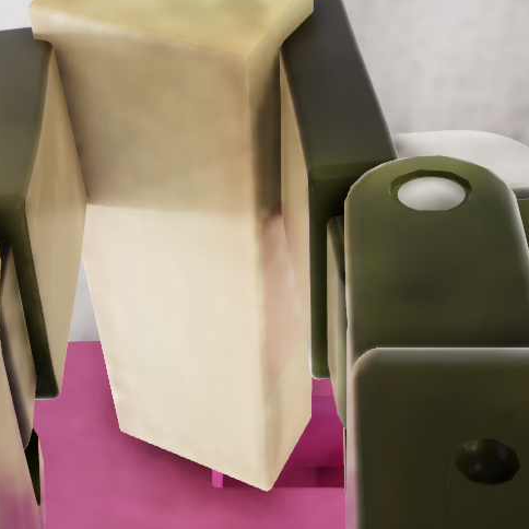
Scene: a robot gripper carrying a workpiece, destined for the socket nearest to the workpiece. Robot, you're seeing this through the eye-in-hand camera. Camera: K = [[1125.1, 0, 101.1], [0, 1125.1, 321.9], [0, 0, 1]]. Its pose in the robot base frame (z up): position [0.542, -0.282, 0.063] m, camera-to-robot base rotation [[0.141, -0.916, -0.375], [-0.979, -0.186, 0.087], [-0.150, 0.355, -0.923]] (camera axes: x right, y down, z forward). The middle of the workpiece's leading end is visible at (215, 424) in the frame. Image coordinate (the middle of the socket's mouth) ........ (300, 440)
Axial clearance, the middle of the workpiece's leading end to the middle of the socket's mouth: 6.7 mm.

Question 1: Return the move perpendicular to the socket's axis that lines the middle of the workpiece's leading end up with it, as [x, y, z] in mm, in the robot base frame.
[3.5, -11.9, -1.3]
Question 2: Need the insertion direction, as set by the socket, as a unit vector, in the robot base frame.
[-0.84, -0.19, -0.50]
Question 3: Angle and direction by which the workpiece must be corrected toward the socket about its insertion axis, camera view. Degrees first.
26° counterclockwise
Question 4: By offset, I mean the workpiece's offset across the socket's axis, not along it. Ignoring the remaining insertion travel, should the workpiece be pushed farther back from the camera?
Yes.
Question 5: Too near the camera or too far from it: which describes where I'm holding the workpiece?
Too near the camera.
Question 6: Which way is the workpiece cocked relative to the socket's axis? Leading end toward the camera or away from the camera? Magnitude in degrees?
Toward, 1°
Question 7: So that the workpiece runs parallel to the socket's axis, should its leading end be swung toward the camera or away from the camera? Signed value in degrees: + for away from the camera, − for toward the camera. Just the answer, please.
1
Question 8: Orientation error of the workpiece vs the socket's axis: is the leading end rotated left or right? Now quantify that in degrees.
0°
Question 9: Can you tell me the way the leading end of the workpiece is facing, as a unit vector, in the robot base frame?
[-0.85, -0.19, -0.49]
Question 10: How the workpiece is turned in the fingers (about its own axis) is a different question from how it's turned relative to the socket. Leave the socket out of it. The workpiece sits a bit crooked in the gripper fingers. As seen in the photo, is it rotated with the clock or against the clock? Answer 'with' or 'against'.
with
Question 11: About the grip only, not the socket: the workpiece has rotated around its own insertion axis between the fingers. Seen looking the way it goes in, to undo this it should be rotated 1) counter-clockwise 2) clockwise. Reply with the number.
1
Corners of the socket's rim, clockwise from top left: (214, 396), (386, 394), (394, 488), (211, 487)
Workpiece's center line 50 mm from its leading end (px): (187, 170)
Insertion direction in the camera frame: [0.14, 0.63, 0.76]
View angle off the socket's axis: 33°
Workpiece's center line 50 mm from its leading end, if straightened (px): (185, 175)
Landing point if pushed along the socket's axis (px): (218, 449)
